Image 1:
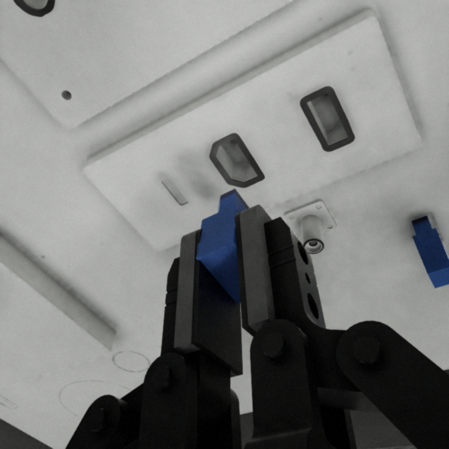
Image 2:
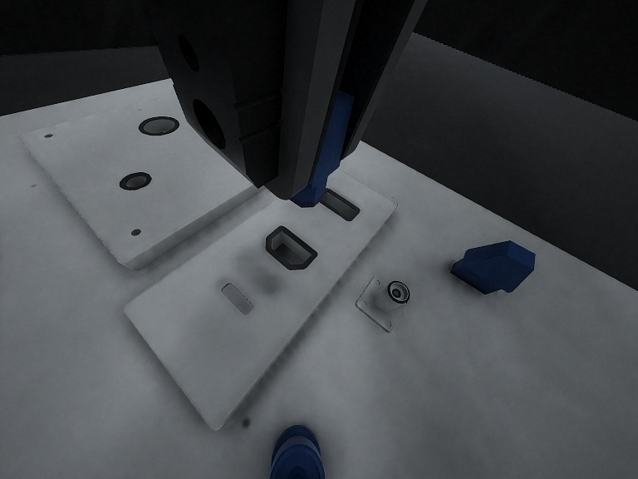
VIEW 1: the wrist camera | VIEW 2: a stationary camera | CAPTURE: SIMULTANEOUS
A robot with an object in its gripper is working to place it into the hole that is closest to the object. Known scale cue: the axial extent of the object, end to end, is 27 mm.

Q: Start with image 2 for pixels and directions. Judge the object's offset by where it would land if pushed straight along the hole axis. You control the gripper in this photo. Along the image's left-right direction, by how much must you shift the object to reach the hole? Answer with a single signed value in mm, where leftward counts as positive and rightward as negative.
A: +2.1 mm
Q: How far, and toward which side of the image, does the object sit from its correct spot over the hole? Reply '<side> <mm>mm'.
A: right 2.1mm
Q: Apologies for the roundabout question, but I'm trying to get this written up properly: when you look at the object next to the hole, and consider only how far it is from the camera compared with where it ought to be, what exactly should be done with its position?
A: Move it closer to the camera
